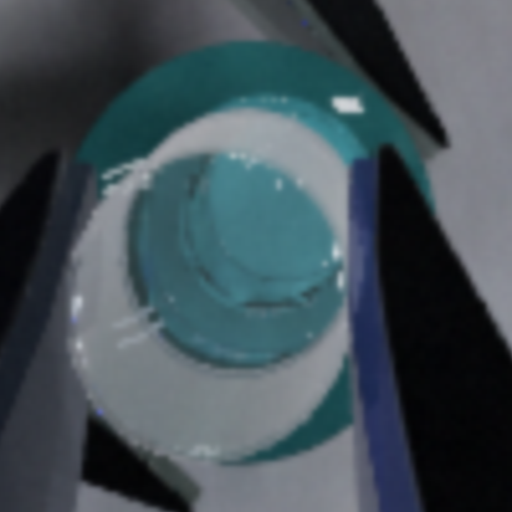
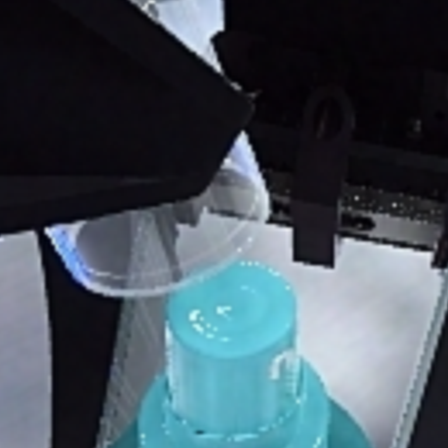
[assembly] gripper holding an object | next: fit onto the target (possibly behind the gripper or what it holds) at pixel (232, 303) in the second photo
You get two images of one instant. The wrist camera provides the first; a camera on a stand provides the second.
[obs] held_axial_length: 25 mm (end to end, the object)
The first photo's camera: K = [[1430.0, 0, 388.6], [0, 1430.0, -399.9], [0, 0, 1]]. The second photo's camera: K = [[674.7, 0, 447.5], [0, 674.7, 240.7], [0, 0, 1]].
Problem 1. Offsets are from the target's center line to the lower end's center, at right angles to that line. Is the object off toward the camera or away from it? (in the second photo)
away
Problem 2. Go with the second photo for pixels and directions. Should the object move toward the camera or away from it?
toward
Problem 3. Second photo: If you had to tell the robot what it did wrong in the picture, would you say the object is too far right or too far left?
I'd say it's too far left.
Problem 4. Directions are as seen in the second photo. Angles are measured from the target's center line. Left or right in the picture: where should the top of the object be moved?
Right
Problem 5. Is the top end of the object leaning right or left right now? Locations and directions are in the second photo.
Left
